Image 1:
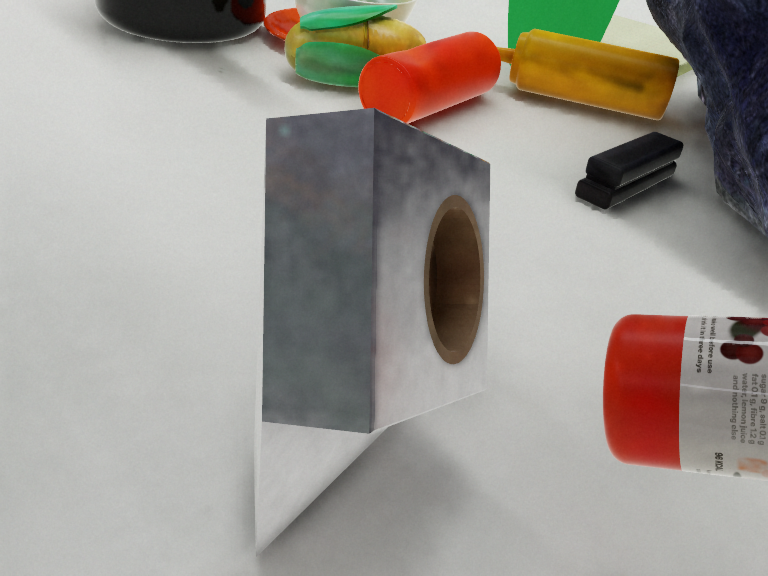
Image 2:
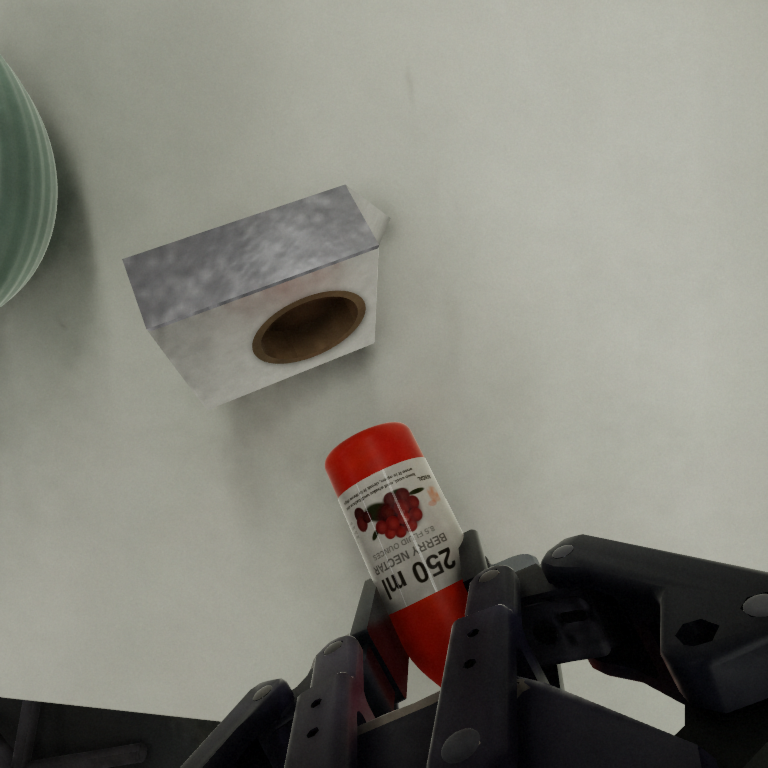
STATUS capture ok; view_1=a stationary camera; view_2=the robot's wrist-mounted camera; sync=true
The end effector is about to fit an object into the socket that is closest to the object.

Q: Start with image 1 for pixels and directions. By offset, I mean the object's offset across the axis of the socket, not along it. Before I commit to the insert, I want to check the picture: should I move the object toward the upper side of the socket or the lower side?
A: Move it toward the upper side in the picture.
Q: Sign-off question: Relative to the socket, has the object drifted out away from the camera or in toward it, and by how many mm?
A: Out away from the camera, 4.6 mm
